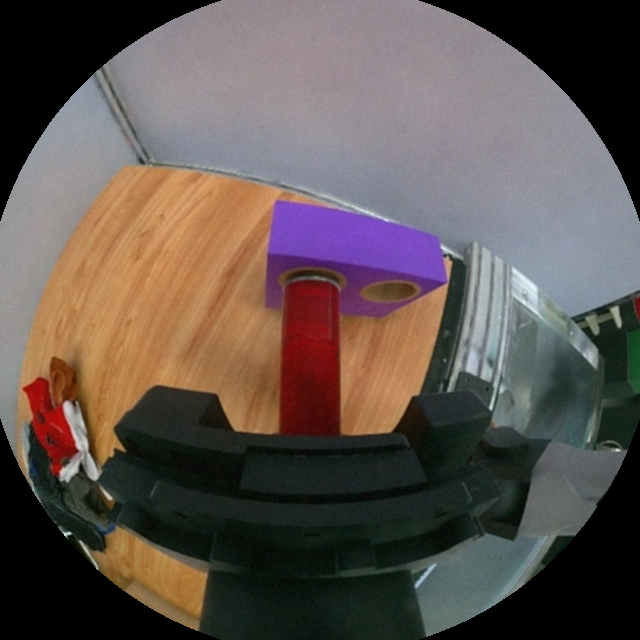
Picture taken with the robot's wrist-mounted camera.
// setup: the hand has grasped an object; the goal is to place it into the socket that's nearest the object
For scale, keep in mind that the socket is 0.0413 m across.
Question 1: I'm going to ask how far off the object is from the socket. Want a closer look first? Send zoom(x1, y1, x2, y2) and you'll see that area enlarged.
zoom(170, 190, 420, 440)
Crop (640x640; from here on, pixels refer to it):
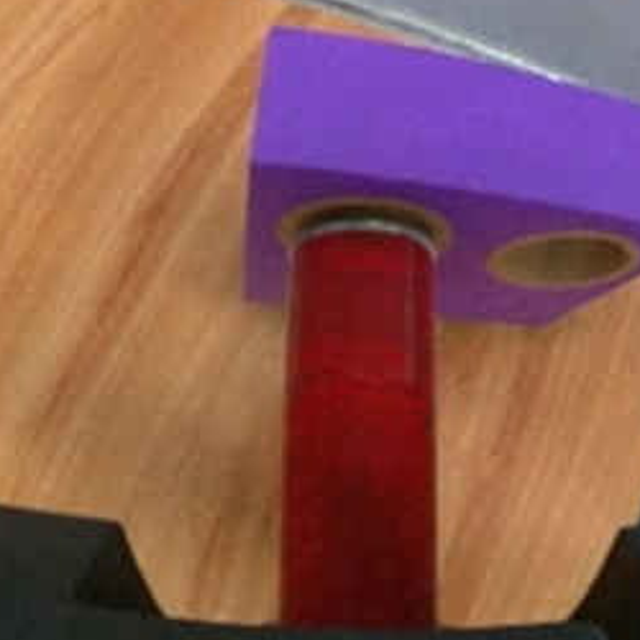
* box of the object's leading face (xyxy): [289, 219, 435, 279]
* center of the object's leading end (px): x=362, y=252
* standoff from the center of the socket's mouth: 4.9 mm
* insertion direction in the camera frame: [0.02, -0.97, 0.24]
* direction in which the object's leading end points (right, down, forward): [0.01, -0.96, 0.29]
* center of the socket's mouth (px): x=364, y=237
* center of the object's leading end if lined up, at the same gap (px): x=364, y=253

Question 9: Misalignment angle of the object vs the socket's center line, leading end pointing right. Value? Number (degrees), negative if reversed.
-1
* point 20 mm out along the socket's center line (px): x=362, y=305
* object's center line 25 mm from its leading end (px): x=360, y=339

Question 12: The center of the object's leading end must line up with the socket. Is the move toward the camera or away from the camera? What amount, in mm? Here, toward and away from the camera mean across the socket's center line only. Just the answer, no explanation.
0.4 mm away

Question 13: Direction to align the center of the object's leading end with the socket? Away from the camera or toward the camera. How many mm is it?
0.4 mm away
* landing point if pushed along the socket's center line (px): x=363, y=236
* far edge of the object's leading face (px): x=361, y=279
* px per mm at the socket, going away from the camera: 1.4

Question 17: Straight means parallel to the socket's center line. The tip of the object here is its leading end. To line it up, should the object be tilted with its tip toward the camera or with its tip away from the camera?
Tilt it 3° with its tip toward the camera.

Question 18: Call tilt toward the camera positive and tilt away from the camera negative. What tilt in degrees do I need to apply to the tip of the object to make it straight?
+3°
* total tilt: 3°
